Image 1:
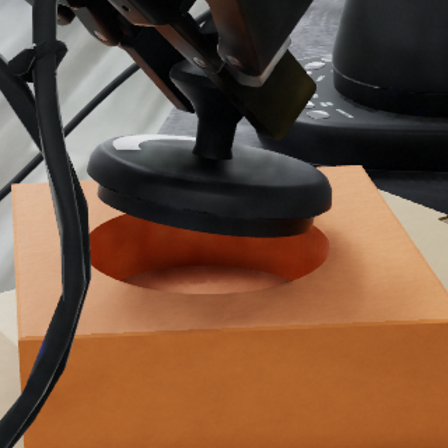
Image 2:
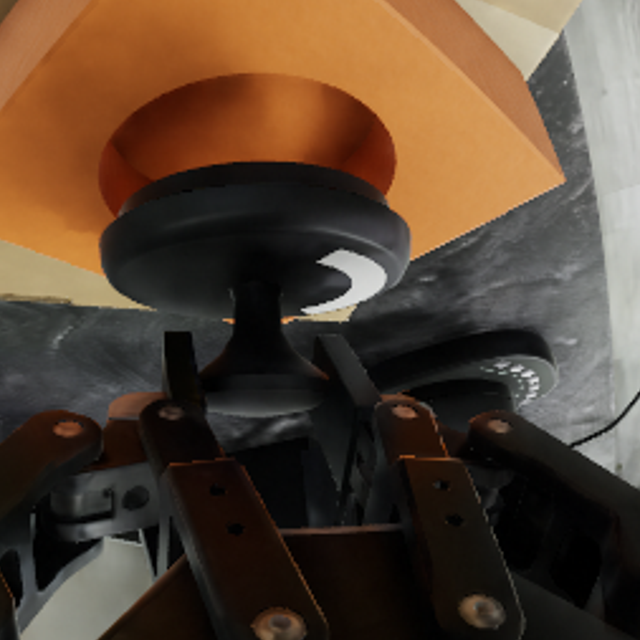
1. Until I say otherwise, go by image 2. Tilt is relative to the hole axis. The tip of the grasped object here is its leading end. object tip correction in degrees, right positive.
-3
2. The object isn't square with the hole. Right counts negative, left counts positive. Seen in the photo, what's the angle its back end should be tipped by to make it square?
-3°
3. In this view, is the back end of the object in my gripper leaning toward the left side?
Yes
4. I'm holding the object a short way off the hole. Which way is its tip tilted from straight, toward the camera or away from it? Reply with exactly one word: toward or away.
toward
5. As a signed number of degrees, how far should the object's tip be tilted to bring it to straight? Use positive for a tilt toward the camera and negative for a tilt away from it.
-12°
